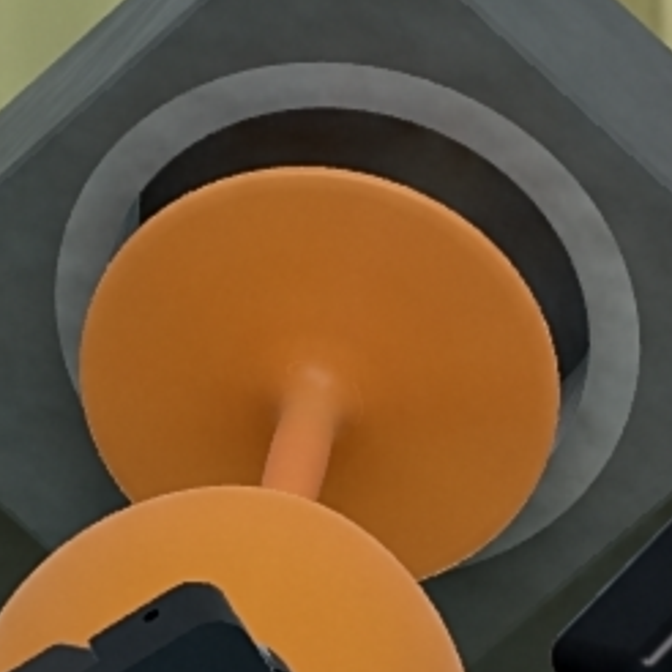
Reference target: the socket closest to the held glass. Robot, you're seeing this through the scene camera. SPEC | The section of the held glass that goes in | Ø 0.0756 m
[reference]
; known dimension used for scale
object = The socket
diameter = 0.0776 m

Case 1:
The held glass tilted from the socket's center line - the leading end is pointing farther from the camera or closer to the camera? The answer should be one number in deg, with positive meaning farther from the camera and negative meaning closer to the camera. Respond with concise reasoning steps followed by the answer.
If it were straight, the held glass would be seen about 32° from end-on
It's seen about 30° from end-on
Its rear end leans 32 - 30 = 2° closer to the camera, so its leading end points farther from the camera
=> 2
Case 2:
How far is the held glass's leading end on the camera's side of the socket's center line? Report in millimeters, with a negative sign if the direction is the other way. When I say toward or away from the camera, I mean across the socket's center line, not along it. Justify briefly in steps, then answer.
Leading end at [320, 378], socket at [346, 323]
Gap along the axis ≈ 13.3 mm
Pushed straight in, it lands at [334, 336]
Its miss has a component of 15.9 px farther from the camera
Scale that way ≈ 5.41 px/mm
Offset = 15.9 / 5.41 = 2.9 mm
=> -2.9
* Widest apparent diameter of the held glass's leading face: 482 px
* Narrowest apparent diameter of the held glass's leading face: 416 px
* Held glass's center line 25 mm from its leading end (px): [298, 455]
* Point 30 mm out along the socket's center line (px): [313, 418]
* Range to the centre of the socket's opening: 176.6 cm
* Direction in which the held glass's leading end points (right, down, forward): [0.14, -0.48, 0.87]
